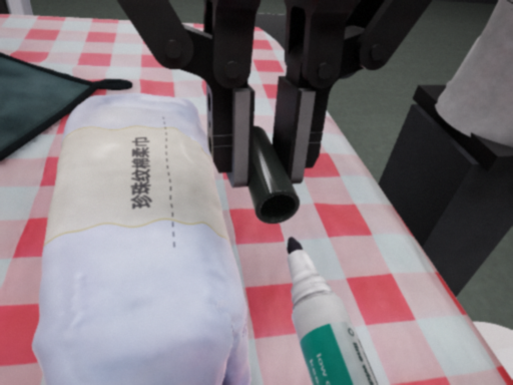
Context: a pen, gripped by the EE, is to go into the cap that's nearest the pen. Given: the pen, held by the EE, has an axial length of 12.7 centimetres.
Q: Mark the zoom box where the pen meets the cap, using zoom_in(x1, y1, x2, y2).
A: zoom_in(190, 140, 360, 310)
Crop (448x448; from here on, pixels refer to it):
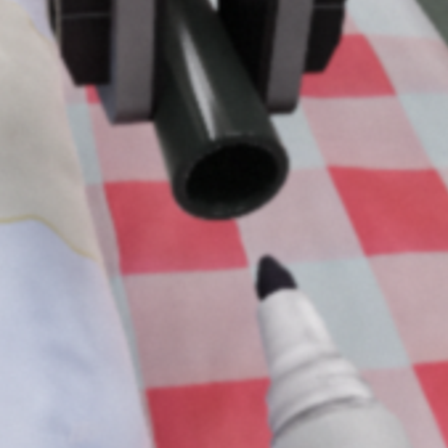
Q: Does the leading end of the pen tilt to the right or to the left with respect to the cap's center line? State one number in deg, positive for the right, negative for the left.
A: 1
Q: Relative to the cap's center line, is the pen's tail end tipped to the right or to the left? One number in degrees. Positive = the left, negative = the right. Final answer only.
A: 1
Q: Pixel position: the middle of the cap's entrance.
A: (231,179)
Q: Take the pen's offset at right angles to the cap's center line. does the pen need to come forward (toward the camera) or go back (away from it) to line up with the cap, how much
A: forward, 4.3 mm
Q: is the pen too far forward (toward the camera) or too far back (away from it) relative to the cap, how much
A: too far back, 4.3 mm
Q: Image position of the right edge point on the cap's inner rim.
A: (276,162)
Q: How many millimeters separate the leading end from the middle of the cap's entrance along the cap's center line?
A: 11.0 mm
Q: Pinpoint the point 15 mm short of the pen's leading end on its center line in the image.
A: (301,356)
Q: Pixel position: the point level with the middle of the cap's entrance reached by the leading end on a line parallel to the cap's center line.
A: (242,198)
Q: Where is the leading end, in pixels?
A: (265,258)
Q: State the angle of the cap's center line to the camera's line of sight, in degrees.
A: 48
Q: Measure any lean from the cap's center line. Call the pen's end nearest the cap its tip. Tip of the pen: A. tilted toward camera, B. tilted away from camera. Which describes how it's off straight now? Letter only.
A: A
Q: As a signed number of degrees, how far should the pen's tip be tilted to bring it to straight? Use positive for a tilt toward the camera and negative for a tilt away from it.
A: -2°
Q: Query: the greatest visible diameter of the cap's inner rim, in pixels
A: 95
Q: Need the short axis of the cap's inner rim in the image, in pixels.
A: 64
